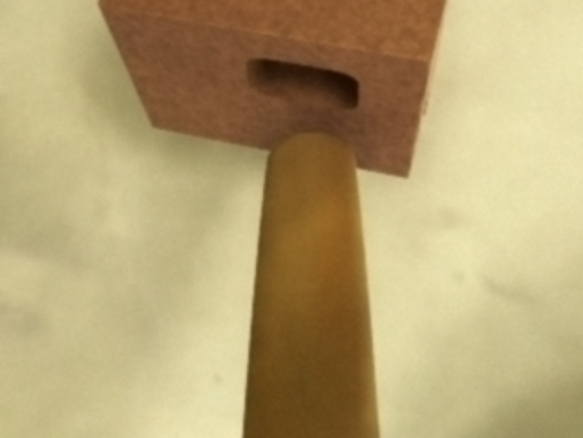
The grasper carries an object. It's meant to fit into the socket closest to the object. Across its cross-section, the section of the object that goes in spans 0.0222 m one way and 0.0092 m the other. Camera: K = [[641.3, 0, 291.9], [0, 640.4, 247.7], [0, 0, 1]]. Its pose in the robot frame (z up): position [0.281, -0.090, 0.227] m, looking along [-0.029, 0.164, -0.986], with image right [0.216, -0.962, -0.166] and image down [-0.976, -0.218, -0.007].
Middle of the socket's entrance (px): [302, 84]
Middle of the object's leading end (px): [311, 146]
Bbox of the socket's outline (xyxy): [245, 58, 358, 109]
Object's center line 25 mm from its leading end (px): [311, 226]
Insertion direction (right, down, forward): [0.27, -0.88, 0.39]
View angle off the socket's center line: 53.1°
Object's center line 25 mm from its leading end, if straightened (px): [283, 235]
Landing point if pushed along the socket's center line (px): [319, 120]
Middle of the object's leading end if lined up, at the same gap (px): [293, 111]
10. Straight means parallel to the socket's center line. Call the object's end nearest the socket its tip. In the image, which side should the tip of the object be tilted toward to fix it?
Right
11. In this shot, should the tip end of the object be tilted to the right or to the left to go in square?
It should be tilted to the right.
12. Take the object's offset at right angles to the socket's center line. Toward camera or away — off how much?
11.6 mm away from the camera.
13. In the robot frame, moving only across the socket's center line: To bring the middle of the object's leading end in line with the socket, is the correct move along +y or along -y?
+y
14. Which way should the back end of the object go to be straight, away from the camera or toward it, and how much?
Away from the camera, 14.9 degrees.
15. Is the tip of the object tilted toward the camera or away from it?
away
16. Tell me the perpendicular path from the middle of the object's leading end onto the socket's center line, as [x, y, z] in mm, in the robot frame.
[5.4, 3.8, 11.5]
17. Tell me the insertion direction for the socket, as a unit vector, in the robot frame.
[0.91, 0.00, -0.42]
